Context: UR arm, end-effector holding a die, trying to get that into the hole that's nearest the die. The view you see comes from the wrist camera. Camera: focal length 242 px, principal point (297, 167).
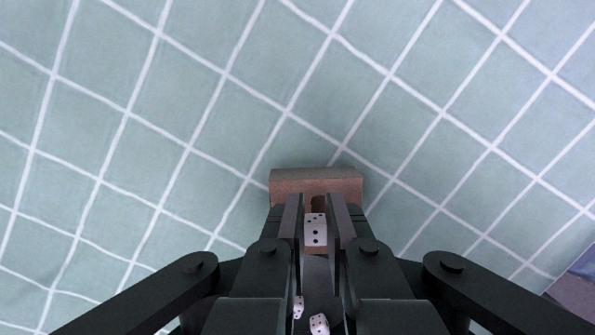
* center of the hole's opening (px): (326, 209)
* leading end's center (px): (315, 222)
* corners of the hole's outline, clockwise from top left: (310, 195), (342, 194), (341, 222), (311, 224)
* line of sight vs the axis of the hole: 28°
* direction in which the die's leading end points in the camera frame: [0.05, -0.32, 0.94]
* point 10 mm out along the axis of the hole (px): (329, 218)
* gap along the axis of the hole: 19 mm
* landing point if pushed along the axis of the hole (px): (311, 204)
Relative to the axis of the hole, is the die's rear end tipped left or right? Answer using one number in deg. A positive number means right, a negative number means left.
-5
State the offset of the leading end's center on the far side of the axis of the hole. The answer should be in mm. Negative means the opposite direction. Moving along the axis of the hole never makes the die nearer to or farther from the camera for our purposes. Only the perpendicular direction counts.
-5
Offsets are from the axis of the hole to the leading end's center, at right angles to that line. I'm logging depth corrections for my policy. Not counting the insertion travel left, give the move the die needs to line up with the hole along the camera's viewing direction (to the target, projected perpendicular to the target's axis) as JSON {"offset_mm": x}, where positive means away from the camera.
{"offset_mm": 5}
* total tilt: 5°
